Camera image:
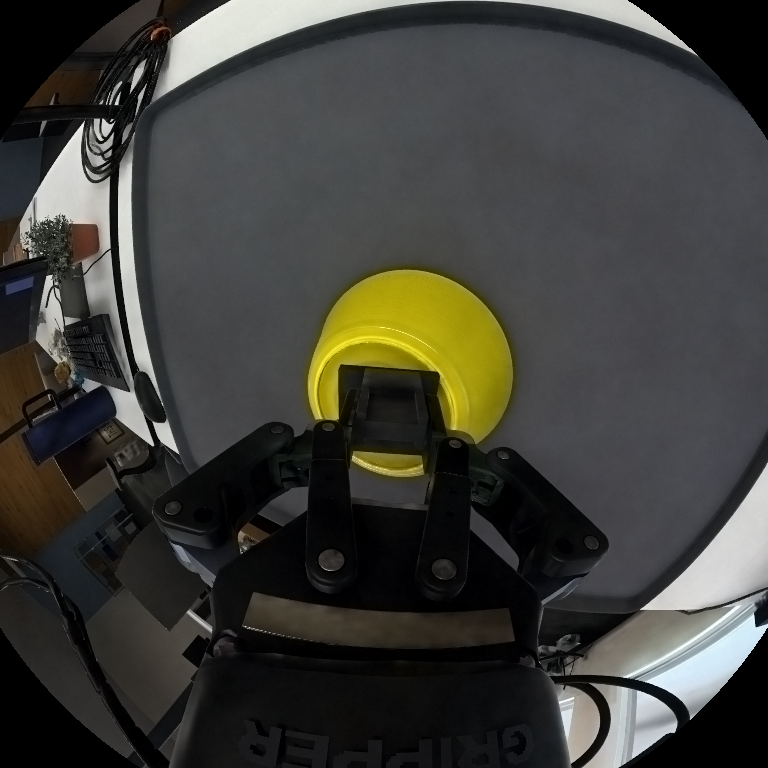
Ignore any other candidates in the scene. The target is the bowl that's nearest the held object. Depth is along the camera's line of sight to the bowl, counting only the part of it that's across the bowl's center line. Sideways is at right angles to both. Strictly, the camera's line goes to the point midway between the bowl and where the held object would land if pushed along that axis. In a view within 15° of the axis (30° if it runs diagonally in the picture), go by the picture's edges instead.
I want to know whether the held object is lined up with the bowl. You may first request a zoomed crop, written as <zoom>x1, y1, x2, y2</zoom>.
<zoom>250, 280, 580, 610</zoom>
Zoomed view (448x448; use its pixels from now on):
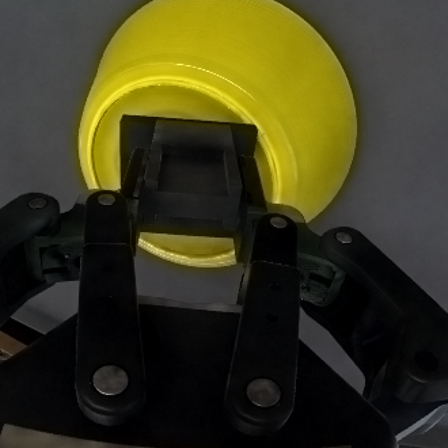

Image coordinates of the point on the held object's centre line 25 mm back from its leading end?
(183, 210)

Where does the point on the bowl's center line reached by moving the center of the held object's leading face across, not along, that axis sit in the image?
(164, 192)

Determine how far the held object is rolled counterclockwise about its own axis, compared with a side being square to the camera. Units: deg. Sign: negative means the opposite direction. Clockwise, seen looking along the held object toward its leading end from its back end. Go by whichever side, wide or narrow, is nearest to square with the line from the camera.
-2

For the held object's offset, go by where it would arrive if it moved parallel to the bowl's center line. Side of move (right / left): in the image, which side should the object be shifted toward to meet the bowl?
Left

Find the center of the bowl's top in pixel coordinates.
(176, 177)

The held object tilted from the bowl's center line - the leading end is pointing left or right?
left

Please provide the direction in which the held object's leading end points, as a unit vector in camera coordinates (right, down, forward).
[0.02, -0.42, 0.91]

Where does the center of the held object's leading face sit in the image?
(184, 179)

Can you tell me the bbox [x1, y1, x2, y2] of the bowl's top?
[77, 62, 294, 267]

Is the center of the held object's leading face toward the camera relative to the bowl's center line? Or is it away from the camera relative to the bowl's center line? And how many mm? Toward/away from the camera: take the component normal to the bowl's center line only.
13.2 mm toward

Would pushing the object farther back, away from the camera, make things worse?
No

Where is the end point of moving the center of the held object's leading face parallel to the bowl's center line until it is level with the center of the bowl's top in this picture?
(195, 164)

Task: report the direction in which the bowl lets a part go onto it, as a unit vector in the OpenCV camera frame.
[0.36, -0.41, 0.84]

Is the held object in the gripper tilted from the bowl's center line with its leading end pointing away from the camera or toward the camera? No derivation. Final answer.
away

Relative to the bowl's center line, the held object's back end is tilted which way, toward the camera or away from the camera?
toward

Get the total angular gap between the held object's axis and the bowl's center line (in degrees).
20
